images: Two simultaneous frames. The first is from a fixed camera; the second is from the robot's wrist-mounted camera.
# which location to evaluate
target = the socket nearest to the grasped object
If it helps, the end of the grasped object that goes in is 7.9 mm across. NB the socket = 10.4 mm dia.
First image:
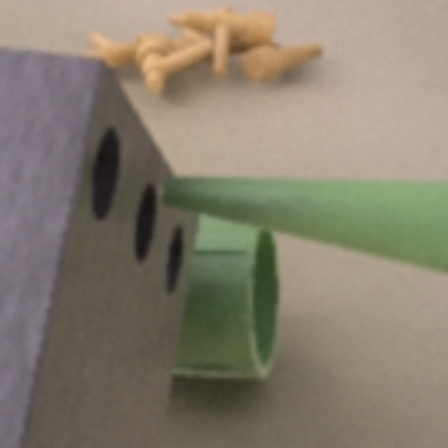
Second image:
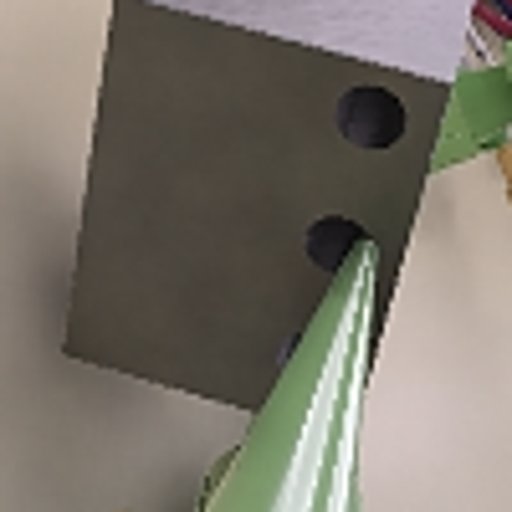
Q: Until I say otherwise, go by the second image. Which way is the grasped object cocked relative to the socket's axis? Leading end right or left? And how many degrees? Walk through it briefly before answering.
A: Leading end at (365, 246)
50 mm back along its center line: (297, 462)
If it were straight, that would be at (298, 462)
The difference has a component of 0.7 px left
At about 8.33 px/mm, that's 0.7 / 8.33 = 0.1 mm
Its tail end leans asin(0.1 / 50) = 0° that way
Answer: 0 deg
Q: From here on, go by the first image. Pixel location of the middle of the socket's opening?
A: (145, 222)
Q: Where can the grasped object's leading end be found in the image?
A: (159, 189)
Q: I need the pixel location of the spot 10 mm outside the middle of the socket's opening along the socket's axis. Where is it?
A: (220, 233)
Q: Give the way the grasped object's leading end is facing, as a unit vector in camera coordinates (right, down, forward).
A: [-0.97, -0.12, 0.22]
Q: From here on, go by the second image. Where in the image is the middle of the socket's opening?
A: (338, 245)
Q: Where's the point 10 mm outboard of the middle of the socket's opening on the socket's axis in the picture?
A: (326, 281)
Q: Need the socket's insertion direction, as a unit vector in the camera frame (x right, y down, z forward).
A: [0.20, -0.40, 0.89]
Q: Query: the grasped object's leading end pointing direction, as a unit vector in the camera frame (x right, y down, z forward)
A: [0.20, -0.40, 0.89]
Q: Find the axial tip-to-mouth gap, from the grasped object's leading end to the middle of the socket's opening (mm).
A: 1.4 mm
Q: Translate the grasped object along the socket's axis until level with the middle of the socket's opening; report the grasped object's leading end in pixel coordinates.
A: (367, 241)
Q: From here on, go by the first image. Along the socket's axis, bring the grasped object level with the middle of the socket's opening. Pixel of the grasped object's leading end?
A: (148, 188)
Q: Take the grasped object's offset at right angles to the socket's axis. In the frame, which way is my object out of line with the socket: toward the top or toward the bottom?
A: top
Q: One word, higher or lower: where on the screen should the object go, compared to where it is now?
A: lower
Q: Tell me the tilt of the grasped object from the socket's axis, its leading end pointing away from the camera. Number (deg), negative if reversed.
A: 0
